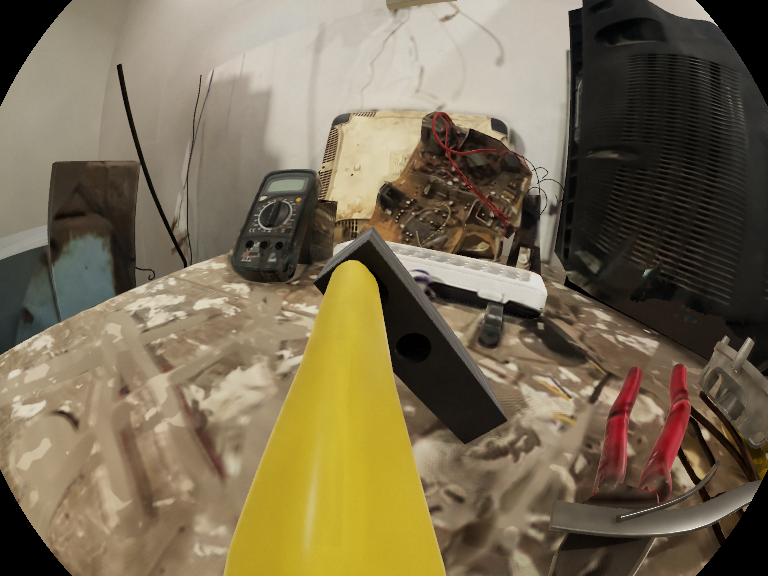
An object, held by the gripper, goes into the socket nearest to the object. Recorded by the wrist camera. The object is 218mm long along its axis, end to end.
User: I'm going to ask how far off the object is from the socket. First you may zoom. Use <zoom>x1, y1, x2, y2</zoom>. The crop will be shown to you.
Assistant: <zoom>240, 170, 480, 410</zoom>
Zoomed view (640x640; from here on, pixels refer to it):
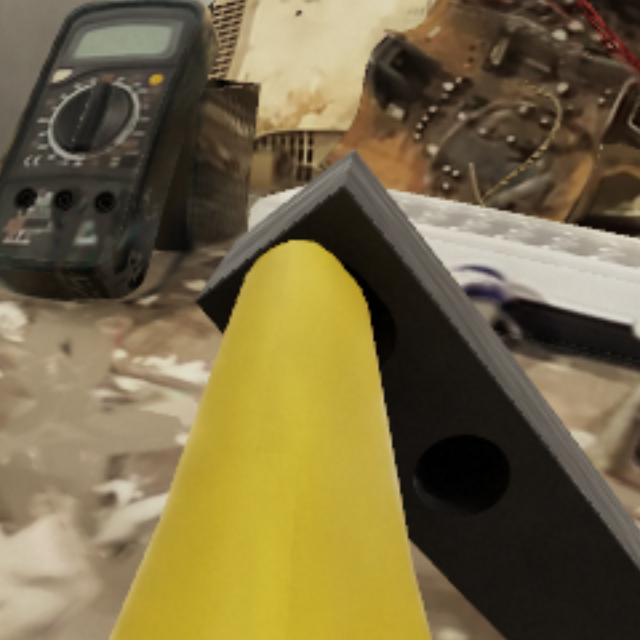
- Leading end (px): [306, 294]
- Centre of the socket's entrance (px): [332, 323]
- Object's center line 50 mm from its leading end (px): [286, 571]
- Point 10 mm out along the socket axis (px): [327, 355]
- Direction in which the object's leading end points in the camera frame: [-0.06, -0.38, 0.92]
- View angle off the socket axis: 21°
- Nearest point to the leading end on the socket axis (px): [331, 331]
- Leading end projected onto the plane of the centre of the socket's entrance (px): [308, 287]
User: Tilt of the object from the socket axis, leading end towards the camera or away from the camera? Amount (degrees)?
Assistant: Towards, 1°
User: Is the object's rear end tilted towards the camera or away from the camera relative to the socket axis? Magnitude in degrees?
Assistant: Away, 1°
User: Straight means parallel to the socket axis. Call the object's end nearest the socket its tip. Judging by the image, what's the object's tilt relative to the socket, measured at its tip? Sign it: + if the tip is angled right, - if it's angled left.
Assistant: -4°
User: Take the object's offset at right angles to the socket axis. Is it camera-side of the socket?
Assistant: Yes.
